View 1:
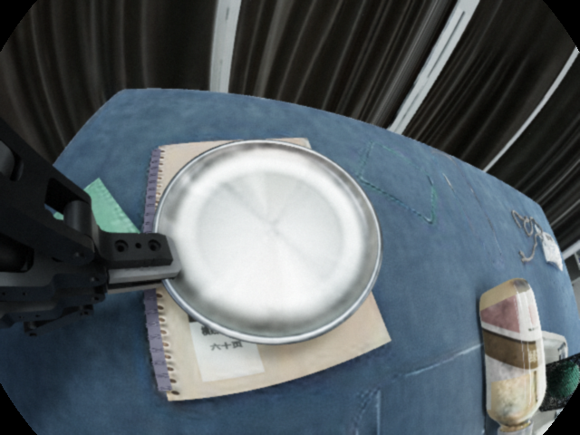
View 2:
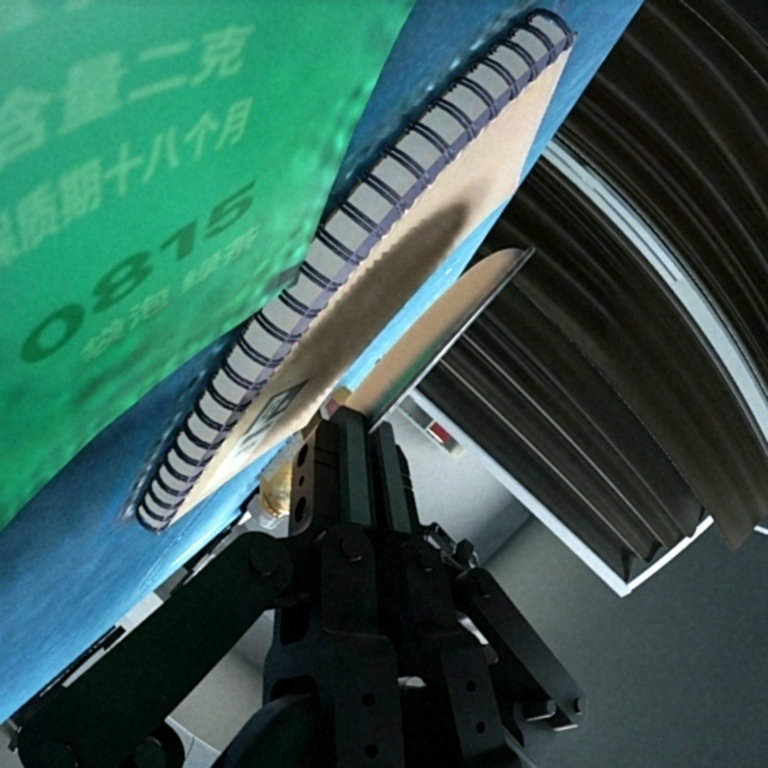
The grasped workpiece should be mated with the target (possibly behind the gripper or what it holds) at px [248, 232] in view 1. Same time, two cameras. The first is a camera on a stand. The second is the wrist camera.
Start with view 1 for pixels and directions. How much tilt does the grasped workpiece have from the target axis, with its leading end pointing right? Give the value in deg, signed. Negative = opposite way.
3.3
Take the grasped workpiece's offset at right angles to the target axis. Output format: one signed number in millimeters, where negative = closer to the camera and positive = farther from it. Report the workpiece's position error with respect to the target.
-4
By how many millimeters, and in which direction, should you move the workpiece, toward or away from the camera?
4 mm away from the camera
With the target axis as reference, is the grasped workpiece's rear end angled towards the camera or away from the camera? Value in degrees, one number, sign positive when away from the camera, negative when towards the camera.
0.0
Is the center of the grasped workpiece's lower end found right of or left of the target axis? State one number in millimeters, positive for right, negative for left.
14
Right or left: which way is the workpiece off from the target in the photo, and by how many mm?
Right, 14 mm
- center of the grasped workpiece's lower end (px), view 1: [271, 227]
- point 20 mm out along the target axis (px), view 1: [251, 216]
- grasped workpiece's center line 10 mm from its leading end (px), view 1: [273, 218]
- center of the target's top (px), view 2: [375, 309]
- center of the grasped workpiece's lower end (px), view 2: [400, 354]
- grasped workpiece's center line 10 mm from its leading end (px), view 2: [417, 370]
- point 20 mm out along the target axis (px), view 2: [412, 342]
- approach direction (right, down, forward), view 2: [-0.74, -0.68, 0.01]
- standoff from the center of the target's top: 19 mm
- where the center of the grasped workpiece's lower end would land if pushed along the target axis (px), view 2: [367, 324]
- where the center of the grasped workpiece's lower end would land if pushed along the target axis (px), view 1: [267, 241]
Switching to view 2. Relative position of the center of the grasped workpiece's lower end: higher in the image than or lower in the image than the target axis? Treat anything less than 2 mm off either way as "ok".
lower
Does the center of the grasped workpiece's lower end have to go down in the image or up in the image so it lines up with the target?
up
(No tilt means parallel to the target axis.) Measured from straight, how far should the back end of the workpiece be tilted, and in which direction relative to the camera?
3.3°, away from the camera
